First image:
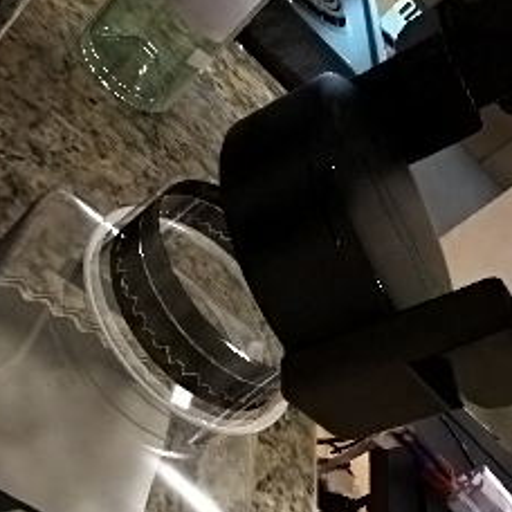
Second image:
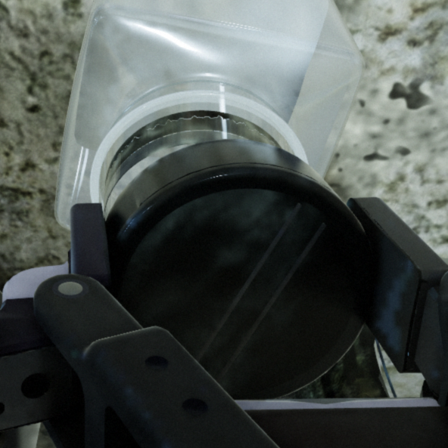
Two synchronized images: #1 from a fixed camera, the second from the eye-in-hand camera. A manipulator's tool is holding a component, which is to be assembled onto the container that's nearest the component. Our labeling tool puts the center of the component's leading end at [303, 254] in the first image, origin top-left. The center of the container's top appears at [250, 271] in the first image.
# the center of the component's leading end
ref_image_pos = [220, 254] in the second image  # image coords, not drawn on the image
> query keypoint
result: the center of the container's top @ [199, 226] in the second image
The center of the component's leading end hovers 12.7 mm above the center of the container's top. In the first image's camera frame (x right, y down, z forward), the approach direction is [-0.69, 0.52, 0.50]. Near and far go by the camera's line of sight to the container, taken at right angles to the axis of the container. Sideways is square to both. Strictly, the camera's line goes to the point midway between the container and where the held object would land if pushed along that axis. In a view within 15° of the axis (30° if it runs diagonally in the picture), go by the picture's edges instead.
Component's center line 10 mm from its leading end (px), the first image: [350, 234]
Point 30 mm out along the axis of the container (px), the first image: [363, 180]
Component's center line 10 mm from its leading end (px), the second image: [229, 275]
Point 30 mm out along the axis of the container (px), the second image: [203, 311]
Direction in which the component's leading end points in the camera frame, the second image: [0.02, -0.38, 0.92]
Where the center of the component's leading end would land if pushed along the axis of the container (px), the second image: [217, 221]
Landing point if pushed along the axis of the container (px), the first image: [257, 291]
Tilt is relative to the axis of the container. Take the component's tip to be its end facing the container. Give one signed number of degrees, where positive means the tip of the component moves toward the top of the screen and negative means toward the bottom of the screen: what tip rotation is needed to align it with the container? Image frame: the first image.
-14
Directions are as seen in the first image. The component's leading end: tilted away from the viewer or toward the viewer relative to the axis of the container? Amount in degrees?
Toward, 2°
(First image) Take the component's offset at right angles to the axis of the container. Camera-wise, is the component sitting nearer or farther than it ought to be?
nearer
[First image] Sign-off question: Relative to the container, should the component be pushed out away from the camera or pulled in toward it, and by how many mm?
Out away from the camera, 2 mm
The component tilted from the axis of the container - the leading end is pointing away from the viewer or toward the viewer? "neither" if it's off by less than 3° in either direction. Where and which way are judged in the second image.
Away
